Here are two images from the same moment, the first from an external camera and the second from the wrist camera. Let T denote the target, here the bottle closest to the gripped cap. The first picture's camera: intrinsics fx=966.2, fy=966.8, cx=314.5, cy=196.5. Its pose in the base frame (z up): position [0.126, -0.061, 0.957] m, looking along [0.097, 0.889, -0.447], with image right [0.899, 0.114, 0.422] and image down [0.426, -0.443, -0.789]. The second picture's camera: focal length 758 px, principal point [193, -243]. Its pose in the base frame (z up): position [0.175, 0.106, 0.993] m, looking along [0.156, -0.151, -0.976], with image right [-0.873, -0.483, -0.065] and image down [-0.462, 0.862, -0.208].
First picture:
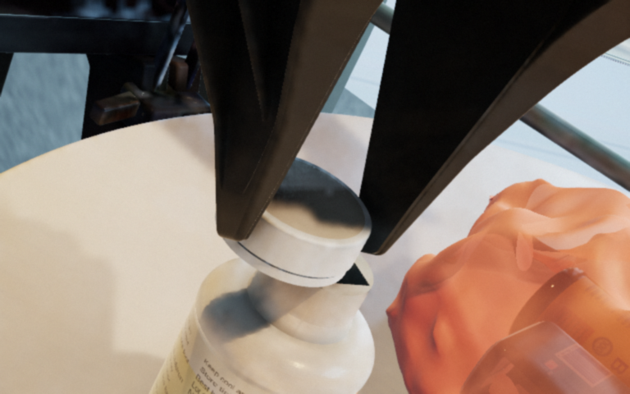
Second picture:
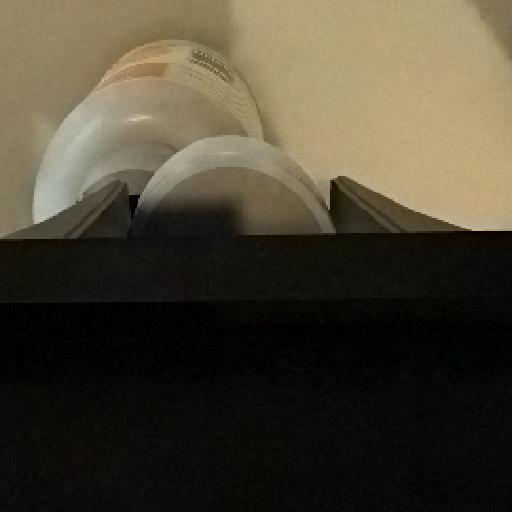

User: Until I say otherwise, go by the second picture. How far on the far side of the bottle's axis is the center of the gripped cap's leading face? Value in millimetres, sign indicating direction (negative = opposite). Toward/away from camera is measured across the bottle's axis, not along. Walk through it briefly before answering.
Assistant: The second picture: leading end at [232, 242], bottle at [135, 251]
The first picture: leading end at [282, 238], bottle at [324, 259]
Let g be the gap along the axis, d the offset away from the second picture's camera, and s the offset to the right in the second picture
s ≈ 18.5 mm
In the second picture it looks -7.5 mm out along the axis: 0.38 g + 0.92 d - 0.12 s = -7.5
In the first picture it looks -0.7 mm out along the axis: 0.87 g + 0.44 d - 0.22 s = -0.7
Solving: g = 8.6 mm, d = -9.3 mm
=> -9.3
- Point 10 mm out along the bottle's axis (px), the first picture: [340, 231]
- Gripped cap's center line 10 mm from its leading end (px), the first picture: [297, 208]
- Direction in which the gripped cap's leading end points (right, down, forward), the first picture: [-0.41, 0.78, 0.47]
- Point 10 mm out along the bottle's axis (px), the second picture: [128, 273]
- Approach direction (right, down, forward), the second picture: [0.06, 0.21, 0.98]
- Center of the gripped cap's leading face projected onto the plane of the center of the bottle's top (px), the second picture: [233, 224]
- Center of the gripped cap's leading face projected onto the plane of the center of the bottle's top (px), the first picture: [269, 262]

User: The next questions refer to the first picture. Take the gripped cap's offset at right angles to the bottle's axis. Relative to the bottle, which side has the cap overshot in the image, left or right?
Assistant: Left

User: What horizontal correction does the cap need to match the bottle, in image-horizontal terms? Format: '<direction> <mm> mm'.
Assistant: right 12.9 mm

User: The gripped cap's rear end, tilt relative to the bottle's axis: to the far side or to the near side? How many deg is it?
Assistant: 1° to the near side
